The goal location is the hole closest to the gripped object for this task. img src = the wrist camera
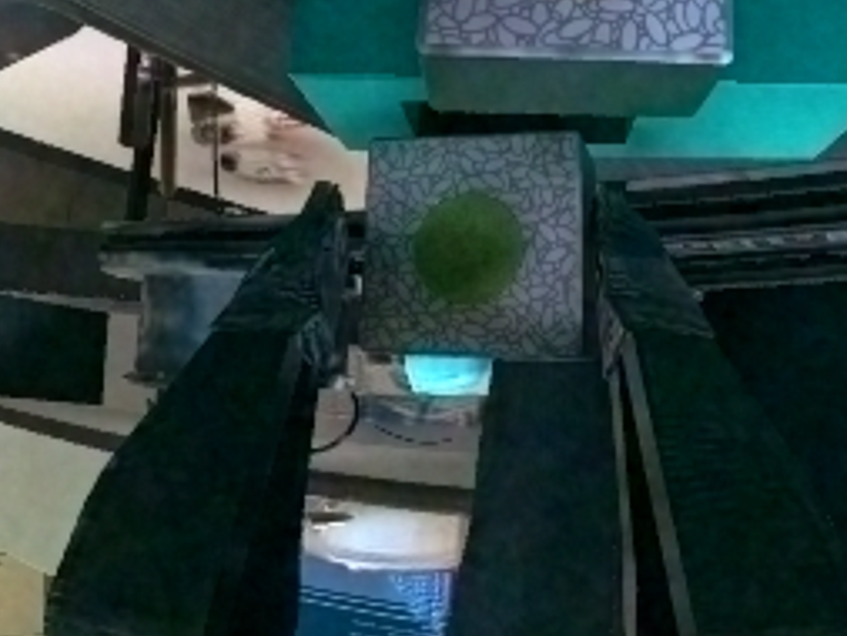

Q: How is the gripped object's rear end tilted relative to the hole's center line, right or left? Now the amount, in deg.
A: 0 degrees
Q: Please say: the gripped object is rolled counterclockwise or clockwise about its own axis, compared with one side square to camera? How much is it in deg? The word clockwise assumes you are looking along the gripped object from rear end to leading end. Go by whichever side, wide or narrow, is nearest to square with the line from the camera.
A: 14 degrees counterclockwise
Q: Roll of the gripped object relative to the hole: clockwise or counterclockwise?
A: Counterclockwise
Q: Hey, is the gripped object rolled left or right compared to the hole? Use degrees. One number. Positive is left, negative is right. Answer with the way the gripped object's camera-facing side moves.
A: +11
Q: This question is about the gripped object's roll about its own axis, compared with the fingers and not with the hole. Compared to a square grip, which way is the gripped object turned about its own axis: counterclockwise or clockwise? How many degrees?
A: 13 degrees counterclockwise
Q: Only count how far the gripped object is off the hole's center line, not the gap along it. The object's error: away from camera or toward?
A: Away from the camera.
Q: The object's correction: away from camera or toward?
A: Toward the camera.
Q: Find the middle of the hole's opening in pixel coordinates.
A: (520, 124)
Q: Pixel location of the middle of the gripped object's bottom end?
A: (485, 148)
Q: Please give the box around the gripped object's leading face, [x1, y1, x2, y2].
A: [368, 128, 595, 164]
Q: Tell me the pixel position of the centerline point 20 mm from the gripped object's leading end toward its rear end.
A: (482, 260)
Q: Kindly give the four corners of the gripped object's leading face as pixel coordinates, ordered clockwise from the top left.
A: (368, 136), (580, 128), (595, 159), (406, 164)
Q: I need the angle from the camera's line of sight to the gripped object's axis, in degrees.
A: 76
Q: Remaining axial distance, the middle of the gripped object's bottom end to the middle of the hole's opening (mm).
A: 3.6 mm
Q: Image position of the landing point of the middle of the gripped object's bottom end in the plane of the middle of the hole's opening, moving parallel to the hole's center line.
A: (486, 129)
